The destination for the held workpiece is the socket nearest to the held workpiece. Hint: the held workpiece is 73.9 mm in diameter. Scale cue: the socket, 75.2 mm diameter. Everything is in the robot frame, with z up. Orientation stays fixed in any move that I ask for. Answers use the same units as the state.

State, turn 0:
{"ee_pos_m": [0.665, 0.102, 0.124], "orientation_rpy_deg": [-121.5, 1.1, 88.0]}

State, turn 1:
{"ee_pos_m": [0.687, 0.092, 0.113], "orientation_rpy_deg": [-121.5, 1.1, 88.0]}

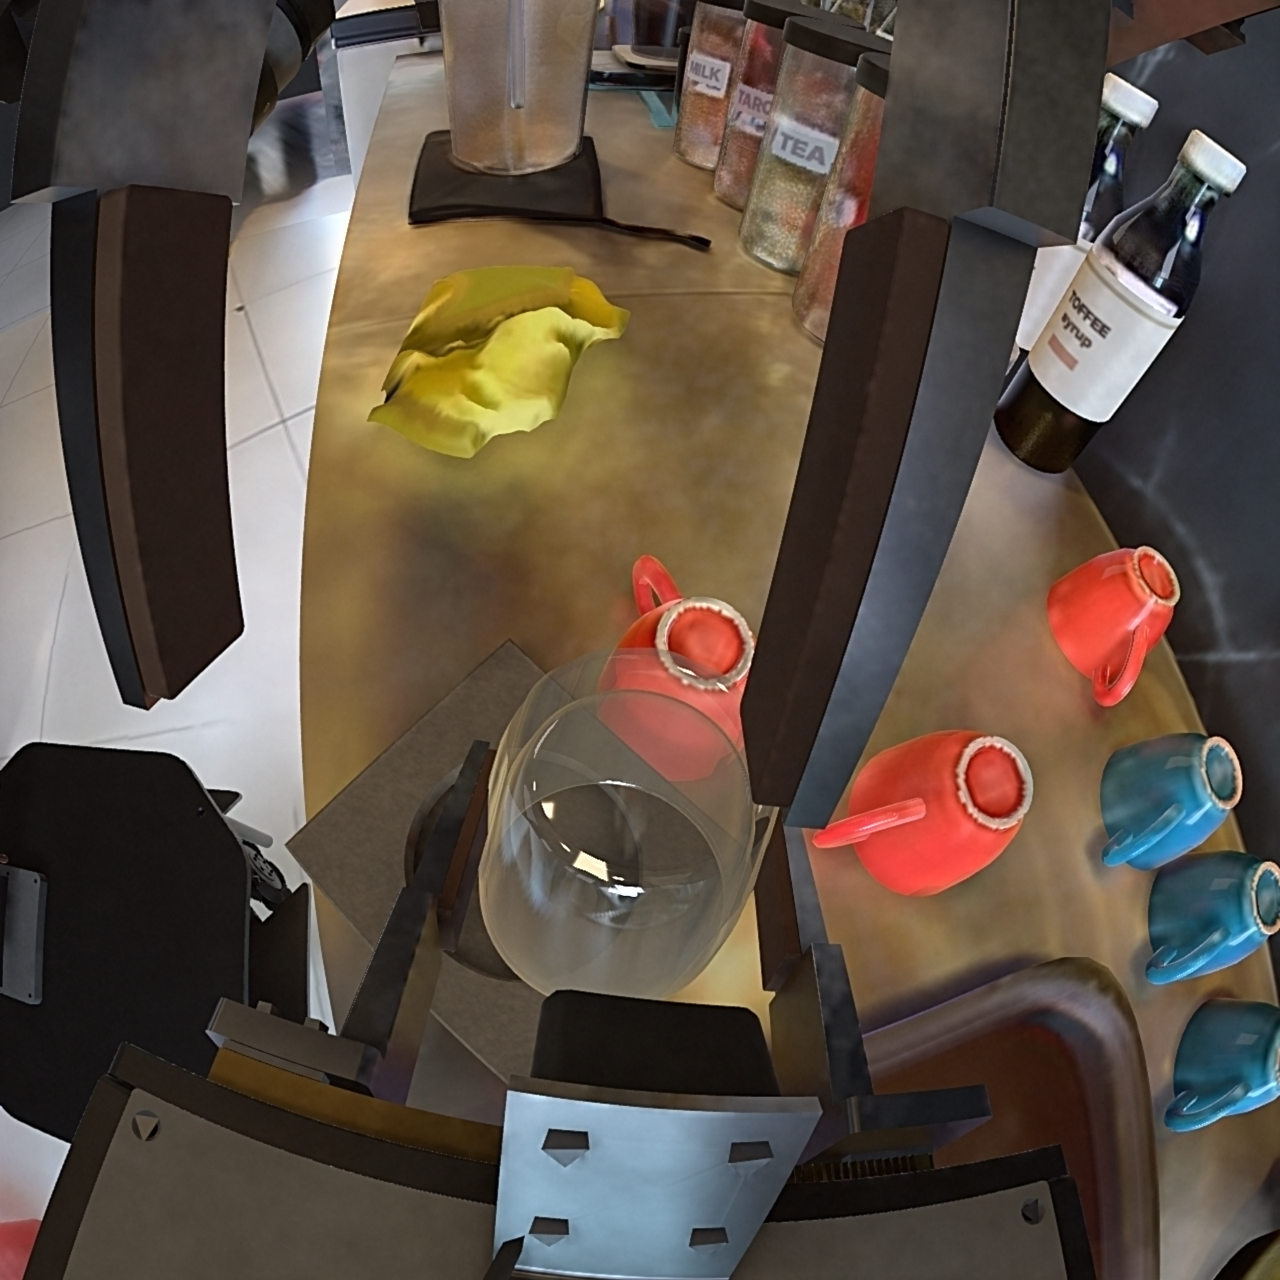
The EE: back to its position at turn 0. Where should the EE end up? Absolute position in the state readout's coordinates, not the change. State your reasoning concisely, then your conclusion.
Now at [0.687, 0.092, 0.113]
Move by [-0.022, 0.010, 0.011]
x: 0.687 - 0.022 = 0.665
y: 0.092 + 0.010 = 0.102
z: 0.113 + 0.011 = 0.124
Answer: [0.665, 0.102, 0.124]
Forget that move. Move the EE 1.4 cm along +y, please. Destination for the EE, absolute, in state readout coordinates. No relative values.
[0.687, 0.106, 0.113]
